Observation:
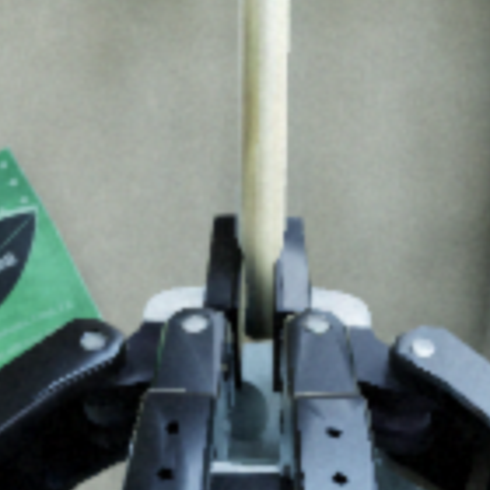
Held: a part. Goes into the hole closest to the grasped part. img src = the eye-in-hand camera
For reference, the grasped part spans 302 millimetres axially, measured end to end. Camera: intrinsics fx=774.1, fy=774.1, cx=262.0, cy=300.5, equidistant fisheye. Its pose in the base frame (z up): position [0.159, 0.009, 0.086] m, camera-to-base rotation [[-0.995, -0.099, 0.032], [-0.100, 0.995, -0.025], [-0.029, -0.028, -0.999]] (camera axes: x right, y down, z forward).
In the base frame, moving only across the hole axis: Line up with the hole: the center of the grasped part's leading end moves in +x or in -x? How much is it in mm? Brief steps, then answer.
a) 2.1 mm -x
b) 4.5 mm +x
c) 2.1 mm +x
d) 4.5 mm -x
Move right ≈ -2.3 mm, along [-1.00, -0.02, -0.04]
Move away from the camera ≈ -3.9 mm, along [0.04, -0.47, -0.88]
x: -2.3 × -1.0 + -3.9 × 0.04 = 2.1 mm
=> c
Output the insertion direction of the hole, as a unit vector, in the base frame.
[0.00, 0.88, -0.47]
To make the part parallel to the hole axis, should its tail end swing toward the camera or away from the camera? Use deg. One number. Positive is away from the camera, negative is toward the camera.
-8
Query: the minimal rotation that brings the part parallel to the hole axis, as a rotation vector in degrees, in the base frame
[-8, -2, -4]
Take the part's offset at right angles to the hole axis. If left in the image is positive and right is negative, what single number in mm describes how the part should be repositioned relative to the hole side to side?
+2.3 mm
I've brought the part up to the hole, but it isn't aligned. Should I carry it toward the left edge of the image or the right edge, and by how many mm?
The left edge, 2.3 mm
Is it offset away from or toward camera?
Away
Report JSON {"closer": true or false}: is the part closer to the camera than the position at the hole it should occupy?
{"closer": false}
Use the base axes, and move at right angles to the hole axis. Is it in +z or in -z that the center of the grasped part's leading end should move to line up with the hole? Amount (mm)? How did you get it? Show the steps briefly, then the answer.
Move right ≈ -2.3 mm, along [-1.00, -0.02, -0.04]
Move away from the camera ≈ -3.9 mm, along [0.04, -0.47, -0.88]
z: -2.3 × -0.04 + -3.9 × -0.88 = 3.5 mm
=> +z, 3.5 mm
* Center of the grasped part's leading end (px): [259, 328]
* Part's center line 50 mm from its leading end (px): [262, 105]
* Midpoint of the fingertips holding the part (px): [258, 250]
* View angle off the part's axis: 69°
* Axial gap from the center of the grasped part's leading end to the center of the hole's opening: 19.7 mm
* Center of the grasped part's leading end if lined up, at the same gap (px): [248, 336]
